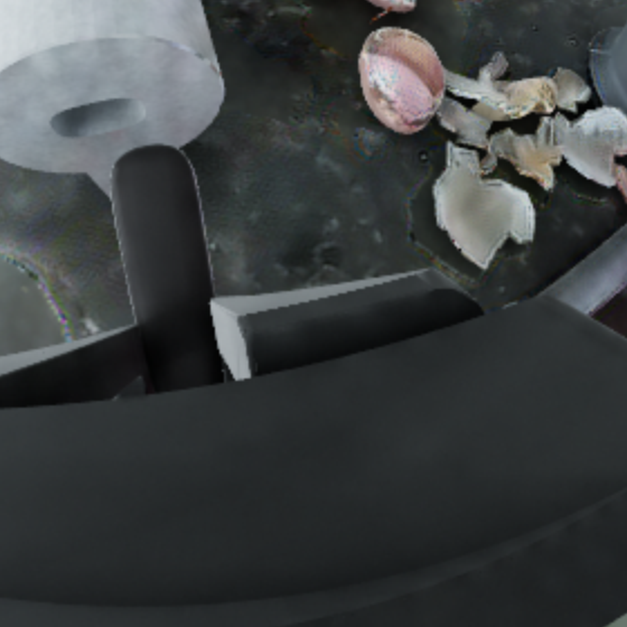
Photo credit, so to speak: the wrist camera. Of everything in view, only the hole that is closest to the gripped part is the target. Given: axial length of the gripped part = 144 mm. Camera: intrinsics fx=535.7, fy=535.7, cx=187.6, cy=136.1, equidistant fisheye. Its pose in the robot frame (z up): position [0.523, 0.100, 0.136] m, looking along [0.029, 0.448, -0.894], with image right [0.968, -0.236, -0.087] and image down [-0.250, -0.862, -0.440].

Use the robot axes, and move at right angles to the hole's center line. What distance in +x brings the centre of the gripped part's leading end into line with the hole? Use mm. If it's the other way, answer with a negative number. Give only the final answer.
-9
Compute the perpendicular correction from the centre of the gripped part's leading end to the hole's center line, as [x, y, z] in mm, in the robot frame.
[-9.5, 0.5, 3.1]
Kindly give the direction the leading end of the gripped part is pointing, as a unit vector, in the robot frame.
[0.07, 0.97, 0.22]
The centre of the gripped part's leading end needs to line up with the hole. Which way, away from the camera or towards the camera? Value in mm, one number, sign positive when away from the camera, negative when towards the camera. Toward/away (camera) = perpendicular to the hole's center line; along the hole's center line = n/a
-2
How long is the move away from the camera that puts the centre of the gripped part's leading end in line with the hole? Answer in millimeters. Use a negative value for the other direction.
-2
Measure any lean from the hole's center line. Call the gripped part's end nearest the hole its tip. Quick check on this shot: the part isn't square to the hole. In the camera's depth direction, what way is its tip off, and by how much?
Toward the camera, 12.8°
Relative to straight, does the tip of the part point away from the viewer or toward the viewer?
toward
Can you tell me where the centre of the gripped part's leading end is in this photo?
(146, 147)
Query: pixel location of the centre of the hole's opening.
(98, 118)
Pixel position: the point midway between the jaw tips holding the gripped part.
(182, 338)
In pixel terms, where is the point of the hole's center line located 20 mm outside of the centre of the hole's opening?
(109, 200)
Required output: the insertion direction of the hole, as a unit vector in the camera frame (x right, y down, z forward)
[-0.19, -0.87, 0.45]
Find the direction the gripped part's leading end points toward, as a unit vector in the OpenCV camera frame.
[-0.18, -0.95, 0.24]
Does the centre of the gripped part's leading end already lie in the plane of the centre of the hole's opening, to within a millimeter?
no
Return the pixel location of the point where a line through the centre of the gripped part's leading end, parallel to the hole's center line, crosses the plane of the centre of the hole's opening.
(141, 116)
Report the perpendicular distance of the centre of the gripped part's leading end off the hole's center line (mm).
10 mm
